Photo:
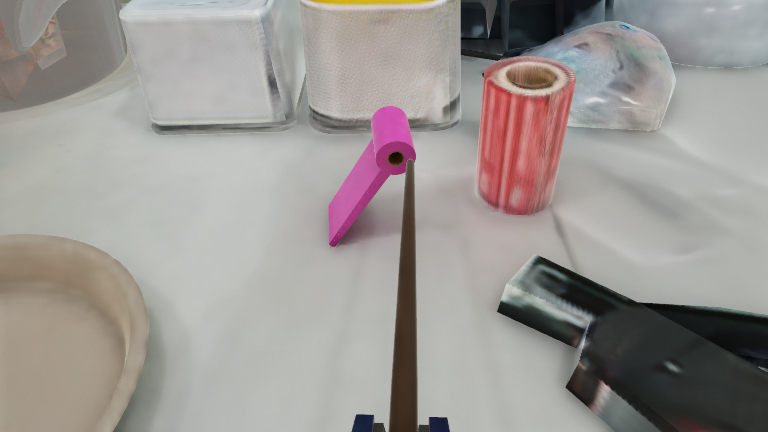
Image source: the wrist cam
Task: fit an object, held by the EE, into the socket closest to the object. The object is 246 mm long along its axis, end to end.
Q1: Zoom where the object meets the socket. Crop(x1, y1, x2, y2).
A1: crop(350, 120, 450, 220)
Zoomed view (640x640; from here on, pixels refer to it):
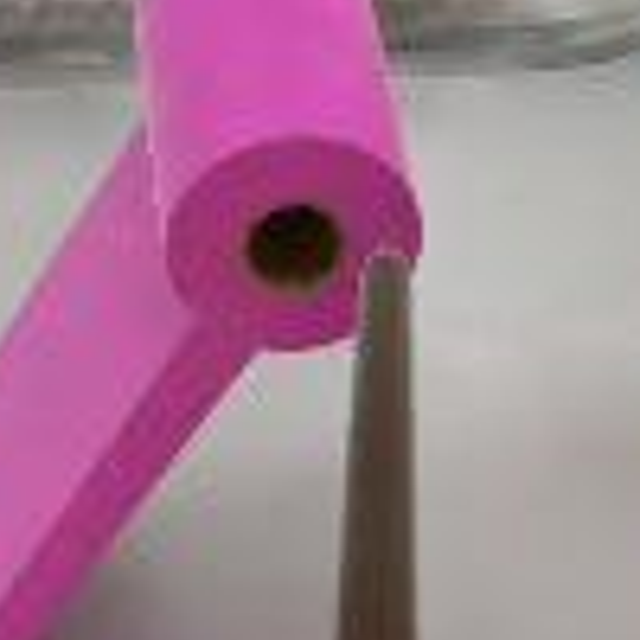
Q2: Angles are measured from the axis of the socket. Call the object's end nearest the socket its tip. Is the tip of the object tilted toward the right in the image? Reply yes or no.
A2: yes
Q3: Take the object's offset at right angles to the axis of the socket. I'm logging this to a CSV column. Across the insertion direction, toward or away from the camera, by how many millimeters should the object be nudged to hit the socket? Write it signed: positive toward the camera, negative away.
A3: -3.3
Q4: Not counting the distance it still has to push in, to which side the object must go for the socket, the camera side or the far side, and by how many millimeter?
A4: To the far side, 3.3 mm.
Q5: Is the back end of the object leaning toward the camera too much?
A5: Yes
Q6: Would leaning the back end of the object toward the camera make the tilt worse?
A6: Yes
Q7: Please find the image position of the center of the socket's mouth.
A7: [293, 246]
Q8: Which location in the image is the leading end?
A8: [386, 266]
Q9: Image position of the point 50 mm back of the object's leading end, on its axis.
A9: [378, 564]
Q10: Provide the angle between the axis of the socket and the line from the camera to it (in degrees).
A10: 33.5°
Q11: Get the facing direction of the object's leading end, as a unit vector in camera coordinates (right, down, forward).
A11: [0.05, -0.49, 0.87]
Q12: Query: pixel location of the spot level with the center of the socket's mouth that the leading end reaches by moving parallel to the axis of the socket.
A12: [371, 196]
